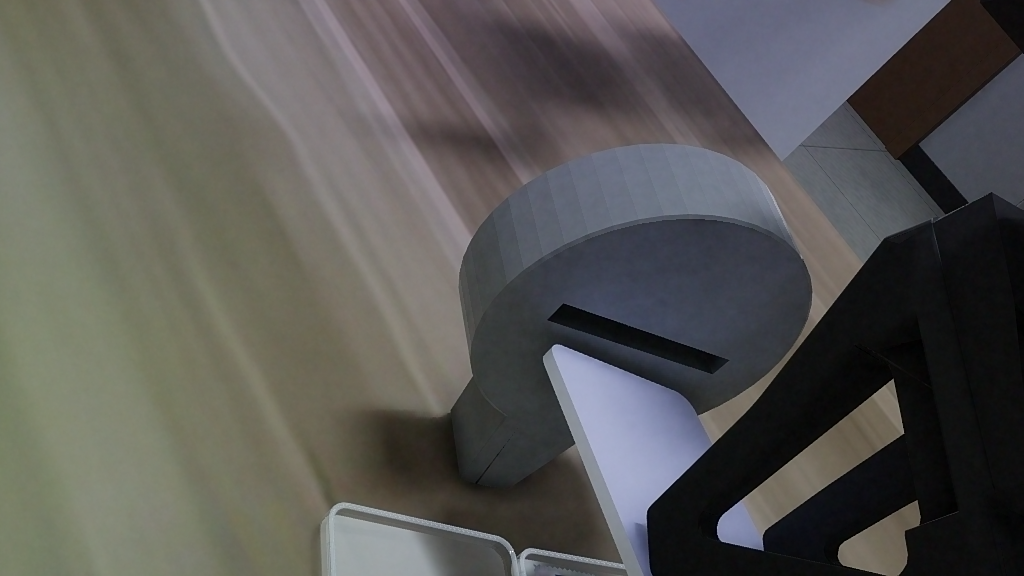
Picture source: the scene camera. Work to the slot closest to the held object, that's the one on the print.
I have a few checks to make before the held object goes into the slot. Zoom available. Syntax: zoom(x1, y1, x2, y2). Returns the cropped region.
zoom(440, 176, 840, 576)
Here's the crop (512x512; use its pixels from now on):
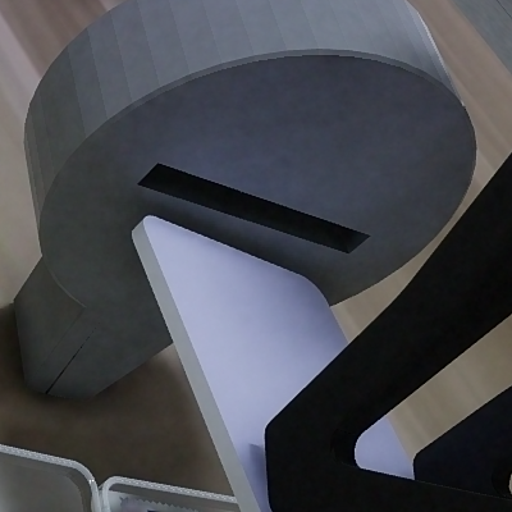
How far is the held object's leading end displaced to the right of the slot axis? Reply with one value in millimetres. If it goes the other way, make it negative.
-8.4
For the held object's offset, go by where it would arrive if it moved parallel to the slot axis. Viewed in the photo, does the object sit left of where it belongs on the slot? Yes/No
Yes
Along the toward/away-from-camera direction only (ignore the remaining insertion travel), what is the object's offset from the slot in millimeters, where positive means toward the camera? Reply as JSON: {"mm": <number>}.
{"mm": -5.2}
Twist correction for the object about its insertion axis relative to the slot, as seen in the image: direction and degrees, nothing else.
counterclockwise 6°
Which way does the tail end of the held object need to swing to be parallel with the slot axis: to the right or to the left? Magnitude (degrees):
7 degrees left
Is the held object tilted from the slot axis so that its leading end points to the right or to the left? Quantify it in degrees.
7 degrees left
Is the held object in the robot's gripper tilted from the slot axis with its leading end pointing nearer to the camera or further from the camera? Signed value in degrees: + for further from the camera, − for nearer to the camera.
+3
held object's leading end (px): (226, 253)
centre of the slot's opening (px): (259, 211)
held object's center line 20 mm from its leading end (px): (263, 332)
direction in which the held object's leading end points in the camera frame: [-0.26, -0.67, 0.69]
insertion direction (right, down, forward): [-0.16, -0.74, 0.65]
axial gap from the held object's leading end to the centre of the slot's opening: 3.6 mm
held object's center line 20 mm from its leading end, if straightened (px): (250, 339)
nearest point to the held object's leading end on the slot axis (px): (264, 226)
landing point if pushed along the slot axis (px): (222, 238)
